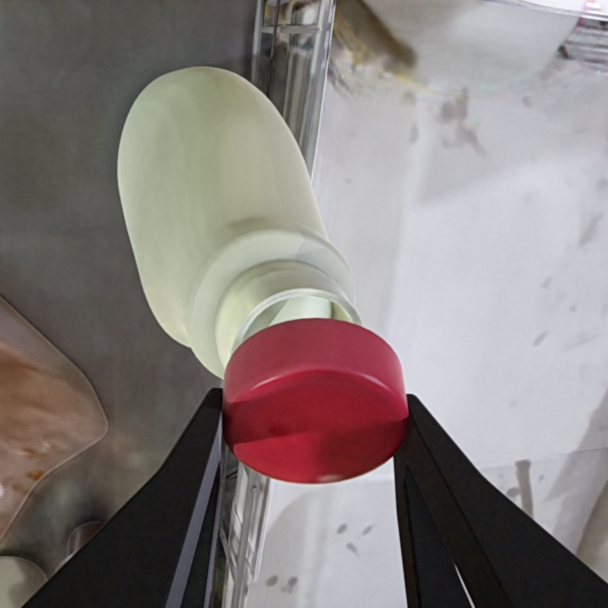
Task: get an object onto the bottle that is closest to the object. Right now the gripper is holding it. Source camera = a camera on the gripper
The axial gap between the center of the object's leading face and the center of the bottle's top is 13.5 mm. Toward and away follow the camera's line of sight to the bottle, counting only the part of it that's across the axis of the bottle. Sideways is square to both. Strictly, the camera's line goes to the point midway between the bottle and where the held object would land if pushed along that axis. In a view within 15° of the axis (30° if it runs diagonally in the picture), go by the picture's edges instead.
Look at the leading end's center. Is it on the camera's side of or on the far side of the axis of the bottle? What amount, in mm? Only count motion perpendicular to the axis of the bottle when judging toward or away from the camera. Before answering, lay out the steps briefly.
Leading end at (313, 382), bottle at (298, 352)
Gap along the axis ≈ 13.5 mm
Pushed straight on, it lands at (295, 352)
Its miss has a component of 2.1 px towards the camera
Scale that way ≈ 3.58 px/mm
Offset = 2.1 / 3.58 = 0.6 mm
Final answer: camera's side, 0.6 mm
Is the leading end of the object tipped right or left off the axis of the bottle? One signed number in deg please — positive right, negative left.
22
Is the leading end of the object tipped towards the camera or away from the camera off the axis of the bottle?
towards
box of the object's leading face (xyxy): [224, 317, 402, 437]
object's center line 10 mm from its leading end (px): (314, 419)
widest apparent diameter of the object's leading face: 179 px
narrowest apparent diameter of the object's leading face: 119 px
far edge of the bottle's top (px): (328, 400)
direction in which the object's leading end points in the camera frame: [-0.02, -0.66, 0.75]
